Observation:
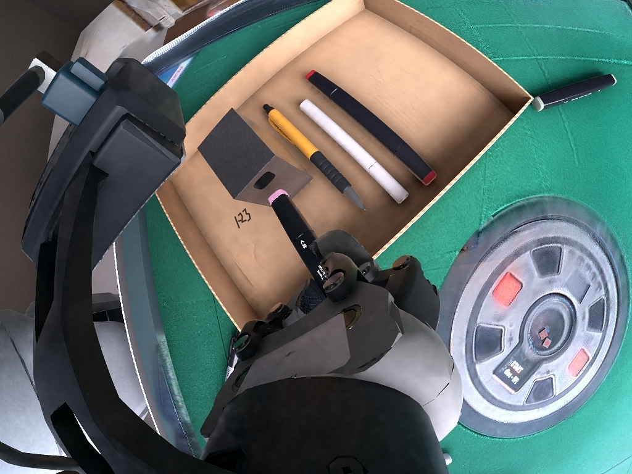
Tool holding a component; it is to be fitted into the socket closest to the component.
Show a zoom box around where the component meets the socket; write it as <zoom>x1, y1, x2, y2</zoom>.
<zoom>210, 160, 310, 260</zoom>
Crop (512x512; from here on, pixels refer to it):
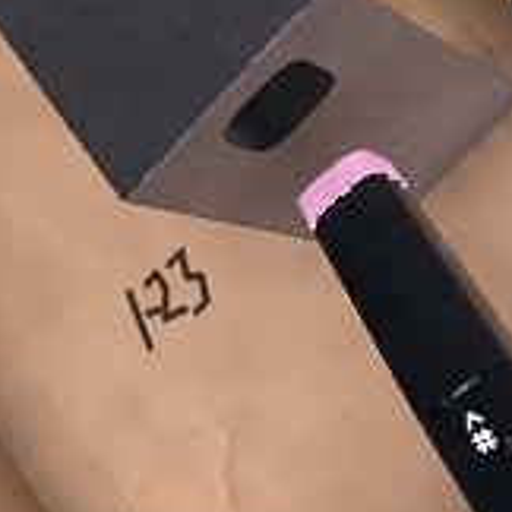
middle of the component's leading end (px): [342, 180]
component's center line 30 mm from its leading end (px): [453, 355]
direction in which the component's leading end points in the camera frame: [-0.52, -0.81, 0.27]
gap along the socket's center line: 11.4 mm
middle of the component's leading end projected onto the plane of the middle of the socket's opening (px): [295, 122]
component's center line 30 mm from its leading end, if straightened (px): [478, 343]
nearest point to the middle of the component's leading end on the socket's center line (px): [328, 166]
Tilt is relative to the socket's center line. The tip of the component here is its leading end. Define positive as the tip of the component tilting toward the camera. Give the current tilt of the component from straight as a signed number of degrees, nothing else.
-4.1
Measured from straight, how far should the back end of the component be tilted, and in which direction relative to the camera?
4.1°, away from the camera
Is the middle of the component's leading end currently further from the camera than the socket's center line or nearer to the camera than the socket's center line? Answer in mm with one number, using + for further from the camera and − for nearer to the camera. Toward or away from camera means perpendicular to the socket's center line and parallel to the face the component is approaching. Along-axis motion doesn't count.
6.6
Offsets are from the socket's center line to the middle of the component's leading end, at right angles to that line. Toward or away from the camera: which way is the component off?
Away from the camera
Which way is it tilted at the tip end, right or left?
right
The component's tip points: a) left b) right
b
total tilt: 7.8°
